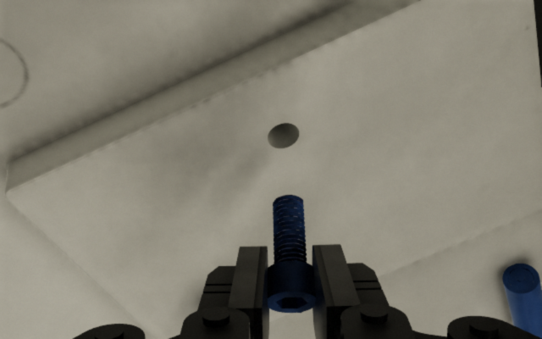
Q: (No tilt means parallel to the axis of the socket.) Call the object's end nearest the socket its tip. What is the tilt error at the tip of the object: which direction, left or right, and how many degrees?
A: Right, 14.2°
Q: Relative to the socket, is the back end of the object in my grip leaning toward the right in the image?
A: No
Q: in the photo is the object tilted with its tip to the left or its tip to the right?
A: right
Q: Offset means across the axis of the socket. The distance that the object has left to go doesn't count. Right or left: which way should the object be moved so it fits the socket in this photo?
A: right
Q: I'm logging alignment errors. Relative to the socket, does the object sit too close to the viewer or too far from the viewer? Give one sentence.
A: It sits too far from the viewer.
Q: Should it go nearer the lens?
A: Yes
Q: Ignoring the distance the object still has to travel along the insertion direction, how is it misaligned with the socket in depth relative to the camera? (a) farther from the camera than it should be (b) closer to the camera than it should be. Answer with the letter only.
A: a
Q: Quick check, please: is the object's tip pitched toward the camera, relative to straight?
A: Yes
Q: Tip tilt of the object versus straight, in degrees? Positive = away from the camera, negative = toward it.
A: -8.7°
